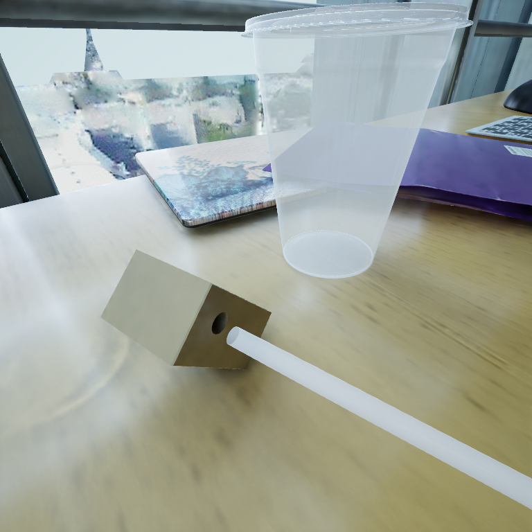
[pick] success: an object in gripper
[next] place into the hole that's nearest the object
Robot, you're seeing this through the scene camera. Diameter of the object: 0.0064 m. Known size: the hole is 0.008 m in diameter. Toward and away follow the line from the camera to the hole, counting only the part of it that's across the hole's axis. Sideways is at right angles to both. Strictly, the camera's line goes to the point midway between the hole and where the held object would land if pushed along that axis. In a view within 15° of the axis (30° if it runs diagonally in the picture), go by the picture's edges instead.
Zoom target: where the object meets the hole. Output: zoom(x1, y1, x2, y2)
zoom(170, 280, 290, 400)
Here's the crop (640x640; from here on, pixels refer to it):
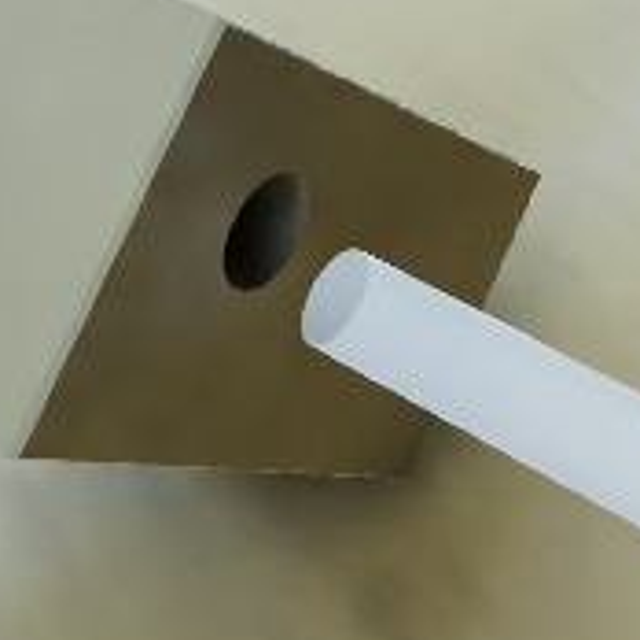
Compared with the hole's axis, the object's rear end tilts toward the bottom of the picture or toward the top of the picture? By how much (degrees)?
0°
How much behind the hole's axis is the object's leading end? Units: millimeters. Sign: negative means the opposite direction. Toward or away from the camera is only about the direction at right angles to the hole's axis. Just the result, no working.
3
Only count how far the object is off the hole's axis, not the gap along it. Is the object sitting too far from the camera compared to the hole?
Yes
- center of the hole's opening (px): (267, 231)
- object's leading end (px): (335, 297)
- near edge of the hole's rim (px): (236, 214)
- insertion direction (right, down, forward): [-0.82, -0.30, 0.49]
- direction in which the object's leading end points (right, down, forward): [-0.82, -0.30, 0.49]
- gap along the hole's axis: 5 mm
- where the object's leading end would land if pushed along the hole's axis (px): (276, 265)
